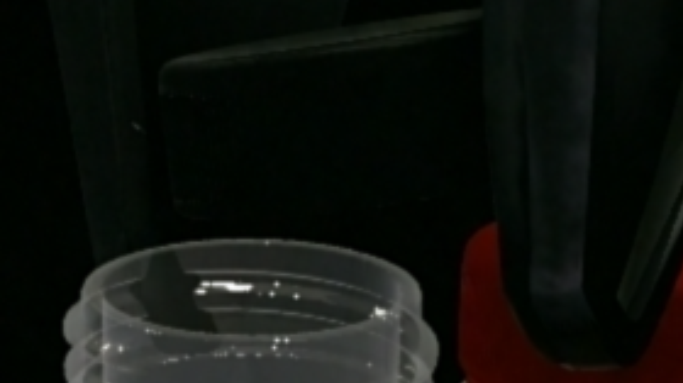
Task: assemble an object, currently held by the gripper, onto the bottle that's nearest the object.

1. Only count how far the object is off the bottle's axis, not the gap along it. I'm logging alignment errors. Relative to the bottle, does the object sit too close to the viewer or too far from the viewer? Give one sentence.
It sits too far from the viewer.
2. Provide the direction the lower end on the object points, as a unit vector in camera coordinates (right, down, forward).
[0.15, 0.98, 0.13]
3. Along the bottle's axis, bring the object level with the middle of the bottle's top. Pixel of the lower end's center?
[366, 245]
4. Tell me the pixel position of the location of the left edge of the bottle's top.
[80, 281]
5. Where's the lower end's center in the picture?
[367, 181]
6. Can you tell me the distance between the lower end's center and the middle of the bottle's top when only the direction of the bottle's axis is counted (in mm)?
5 mm
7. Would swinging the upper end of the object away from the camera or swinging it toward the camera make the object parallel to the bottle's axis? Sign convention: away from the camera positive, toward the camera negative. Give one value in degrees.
-7
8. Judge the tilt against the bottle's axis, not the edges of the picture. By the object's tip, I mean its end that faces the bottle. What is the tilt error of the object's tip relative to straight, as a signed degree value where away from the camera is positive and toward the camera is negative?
-7°
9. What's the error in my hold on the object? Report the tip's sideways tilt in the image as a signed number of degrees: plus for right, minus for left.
9°
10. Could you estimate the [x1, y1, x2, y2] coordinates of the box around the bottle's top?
[82, 237, 421, 340]
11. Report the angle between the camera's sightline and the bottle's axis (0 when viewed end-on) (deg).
72 deg
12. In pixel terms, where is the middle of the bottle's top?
[250, 284]
